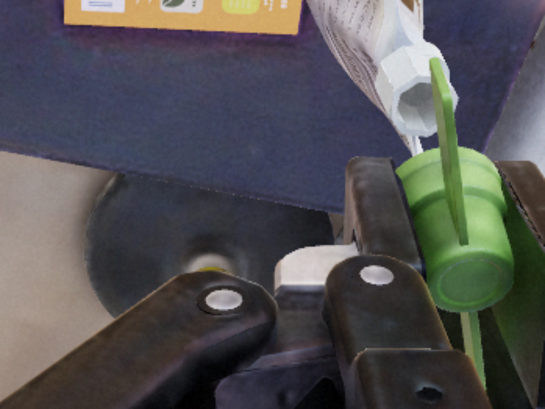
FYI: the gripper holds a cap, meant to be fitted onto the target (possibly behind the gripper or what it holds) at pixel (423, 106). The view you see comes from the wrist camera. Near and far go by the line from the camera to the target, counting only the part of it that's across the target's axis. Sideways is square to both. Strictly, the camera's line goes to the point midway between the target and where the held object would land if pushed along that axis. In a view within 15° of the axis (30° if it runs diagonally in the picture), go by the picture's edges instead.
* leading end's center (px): (440, 190)
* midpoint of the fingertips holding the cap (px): (434, 214)
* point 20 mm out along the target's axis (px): (452, 165)
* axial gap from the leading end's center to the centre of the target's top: 25 mm
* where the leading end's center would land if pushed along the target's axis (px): (405, 113)
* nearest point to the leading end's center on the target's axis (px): (460, 182)

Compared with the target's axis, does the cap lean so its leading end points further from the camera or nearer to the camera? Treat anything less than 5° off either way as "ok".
nearer

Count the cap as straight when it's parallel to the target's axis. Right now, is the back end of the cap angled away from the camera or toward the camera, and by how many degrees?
Away from the camera, 8.1 degrees
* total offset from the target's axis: 3 mm
